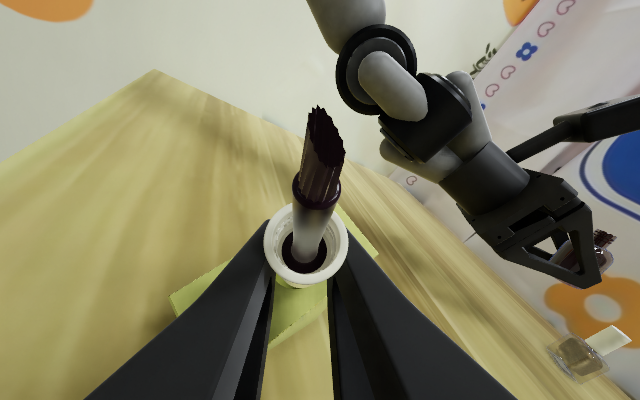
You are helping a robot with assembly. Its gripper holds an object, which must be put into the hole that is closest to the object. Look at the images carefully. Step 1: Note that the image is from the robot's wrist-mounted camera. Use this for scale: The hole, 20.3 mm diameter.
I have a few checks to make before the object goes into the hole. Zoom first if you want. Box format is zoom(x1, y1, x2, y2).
zoom(210, 160, 380, 330)
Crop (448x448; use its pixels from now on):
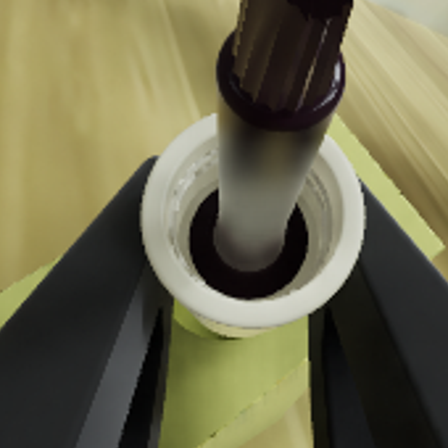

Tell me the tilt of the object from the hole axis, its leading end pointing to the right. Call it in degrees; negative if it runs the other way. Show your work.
Leading end at (240, 276)
50 mm back along its center line: (262, 174)
If it were straight, that would be at (305, 102)
The difference has a component of 41.9 px to the left
At about 15.67 px/mm, that's 41.9 / 15.67 = 2.7 mm
Its rear end leans asin(2.7 / 50) = 3° that way, so its leading end points to the right
So: 3

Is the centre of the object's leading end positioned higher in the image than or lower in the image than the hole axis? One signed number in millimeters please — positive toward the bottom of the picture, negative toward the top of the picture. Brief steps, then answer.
Leading end at (240, 276), hole at (226, 268)
Gap along the axis ≈ 7.9 mm
Pushed straight in, it lands at (236, 288)
Its miss has a component of 19.4 px toward the bottom of the picture
Scale that way ≈ 6.81 px/mm
Offset = 19.4 / 6.81 = 2.8 mm
So: 2.8

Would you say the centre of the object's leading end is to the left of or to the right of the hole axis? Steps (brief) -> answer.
Leading end at (240, 276), hole at (226, 268)
Gap along the axis ≈ 7.9 mm
Pushed straight in, it lands at (236, 288)
Its miss has a component of 10.8 px to the right
Scale that way ≈ 6.71 px/mm
Offset = 10.8 / 6.71 = 1.6 mm
So: Right

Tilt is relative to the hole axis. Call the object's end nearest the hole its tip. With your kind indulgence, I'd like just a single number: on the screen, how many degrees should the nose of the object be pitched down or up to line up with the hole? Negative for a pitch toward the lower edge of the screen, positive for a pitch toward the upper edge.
-6°

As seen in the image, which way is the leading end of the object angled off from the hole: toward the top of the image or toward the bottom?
top

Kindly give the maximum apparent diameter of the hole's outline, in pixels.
138 px

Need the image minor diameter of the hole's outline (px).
135 px

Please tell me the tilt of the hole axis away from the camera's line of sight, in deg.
14°

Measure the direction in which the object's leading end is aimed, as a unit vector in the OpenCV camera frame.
[-0.10, 0.38, 0.92]

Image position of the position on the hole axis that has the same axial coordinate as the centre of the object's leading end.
(229, 254)
